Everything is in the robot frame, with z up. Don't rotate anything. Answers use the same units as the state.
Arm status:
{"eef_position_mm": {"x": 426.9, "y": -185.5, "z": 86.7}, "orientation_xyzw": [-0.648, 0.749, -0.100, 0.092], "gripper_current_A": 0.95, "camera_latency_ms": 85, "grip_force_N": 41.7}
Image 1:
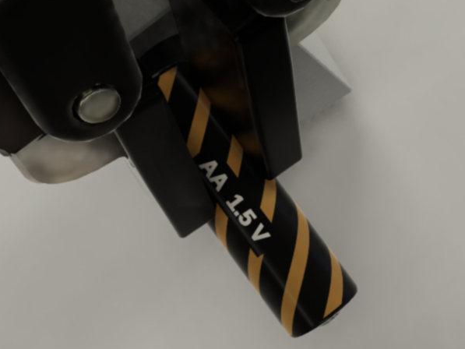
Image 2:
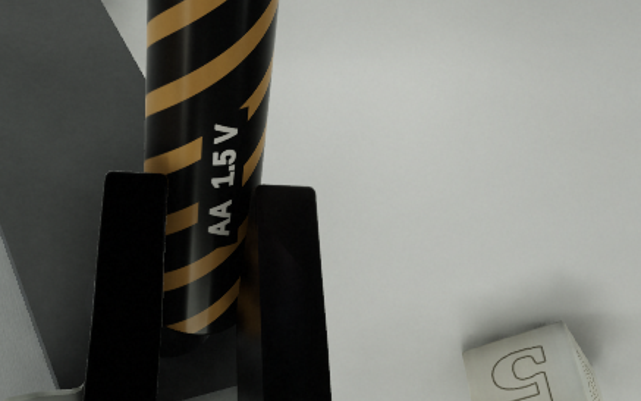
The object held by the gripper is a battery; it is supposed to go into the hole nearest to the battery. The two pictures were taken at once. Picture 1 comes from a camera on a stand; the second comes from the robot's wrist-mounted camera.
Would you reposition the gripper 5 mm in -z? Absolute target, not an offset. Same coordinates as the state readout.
{"x": 426.9, "y": -185.5, "z": 81.7}
